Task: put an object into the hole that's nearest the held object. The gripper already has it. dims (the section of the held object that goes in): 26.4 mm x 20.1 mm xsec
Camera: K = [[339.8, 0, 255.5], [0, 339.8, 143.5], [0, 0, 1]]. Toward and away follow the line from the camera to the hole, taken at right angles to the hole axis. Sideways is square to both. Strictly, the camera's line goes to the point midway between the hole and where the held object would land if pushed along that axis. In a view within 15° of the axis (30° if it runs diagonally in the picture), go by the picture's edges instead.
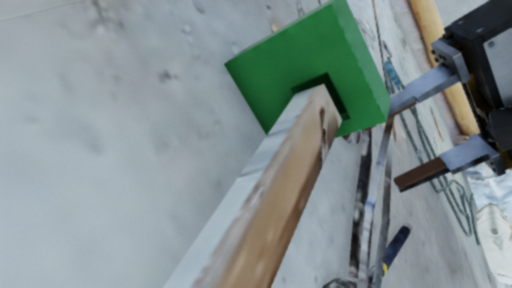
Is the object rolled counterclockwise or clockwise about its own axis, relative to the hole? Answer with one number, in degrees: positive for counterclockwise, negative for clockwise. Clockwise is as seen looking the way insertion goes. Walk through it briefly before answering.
Across its leading end, its midline runs from (309, 88) to (327, 124)
Matched to the hole, that would run from (308, 88) to (328, 123)
So it's rolled about 2° clockwise
=> -2
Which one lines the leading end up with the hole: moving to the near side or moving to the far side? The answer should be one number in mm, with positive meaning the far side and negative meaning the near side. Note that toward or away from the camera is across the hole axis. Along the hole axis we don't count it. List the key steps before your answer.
Leading end at (318, 106), hole at (319, 103)
Gap along the axis ≈ 1.1 mm
Pushed straight in, it lands at (319, 105)
Its miss has a component of 2.6 px to the far side
Scale that way ≈ 1.46 px/mm
Offset = 2.6 / 1.46 = 1.8 mm
=> -1.8
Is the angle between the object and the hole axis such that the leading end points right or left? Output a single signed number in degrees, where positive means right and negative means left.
1
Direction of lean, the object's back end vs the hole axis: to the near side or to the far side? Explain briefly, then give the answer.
If it were straight, the object would be seen about 29° from end-on
It's seen about 33° from end-on
Its back end leans 33 - 29 = 4° to the far side, so its leading end points to the near side
=> Far side
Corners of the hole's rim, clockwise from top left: (289, 88), (327, 71), (350, 118), (313, 131)
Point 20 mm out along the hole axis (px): (311, 117)
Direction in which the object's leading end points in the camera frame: [0.43, -0.56, 0.71]
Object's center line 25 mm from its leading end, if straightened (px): (308, 125)
